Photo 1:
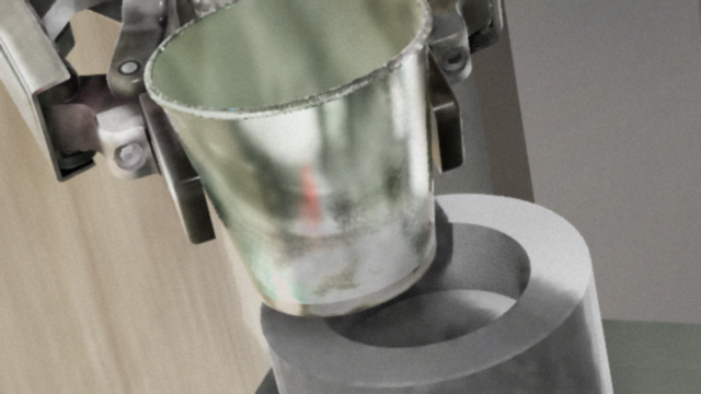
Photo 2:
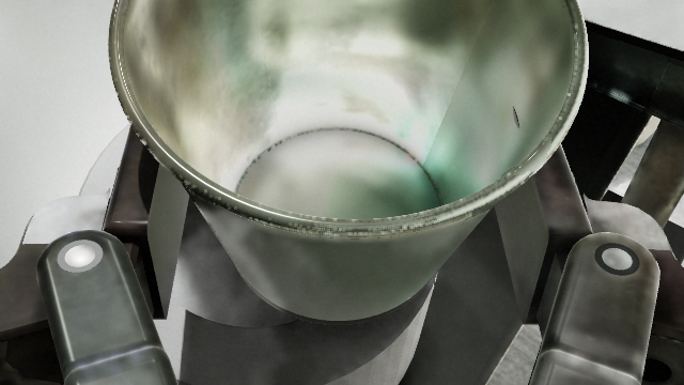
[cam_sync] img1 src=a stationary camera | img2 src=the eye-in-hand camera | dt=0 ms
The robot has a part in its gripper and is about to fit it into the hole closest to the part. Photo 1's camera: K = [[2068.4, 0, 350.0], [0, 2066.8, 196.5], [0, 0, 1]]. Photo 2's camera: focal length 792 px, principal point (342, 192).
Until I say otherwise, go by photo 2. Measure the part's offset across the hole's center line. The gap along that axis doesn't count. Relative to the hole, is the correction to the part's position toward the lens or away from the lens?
Away from the lens
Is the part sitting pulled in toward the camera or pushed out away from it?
Pulled in toward the camera, 7.4 mm.
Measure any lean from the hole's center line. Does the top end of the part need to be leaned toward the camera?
No
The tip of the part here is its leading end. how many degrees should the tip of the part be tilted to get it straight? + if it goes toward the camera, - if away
+2°
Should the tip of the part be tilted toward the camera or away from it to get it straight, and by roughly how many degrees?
Toward the camera, 2°
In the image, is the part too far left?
No
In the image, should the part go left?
Yes
